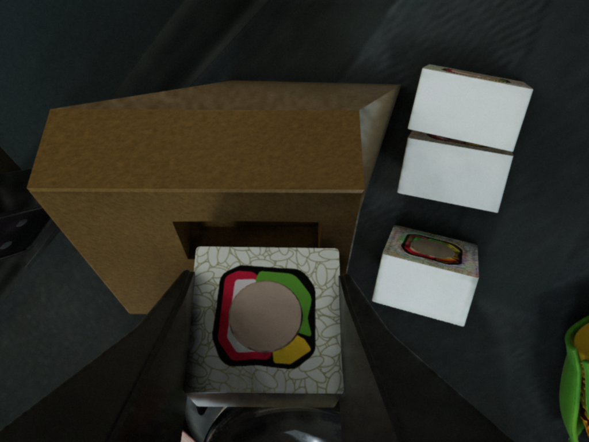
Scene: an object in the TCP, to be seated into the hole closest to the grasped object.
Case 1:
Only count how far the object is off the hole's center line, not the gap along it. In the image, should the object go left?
Yes

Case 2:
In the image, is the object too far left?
No

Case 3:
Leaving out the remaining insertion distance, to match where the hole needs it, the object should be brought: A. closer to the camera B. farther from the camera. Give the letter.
A

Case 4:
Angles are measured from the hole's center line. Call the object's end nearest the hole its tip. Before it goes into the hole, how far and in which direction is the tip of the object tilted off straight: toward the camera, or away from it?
1.8° toward the camera
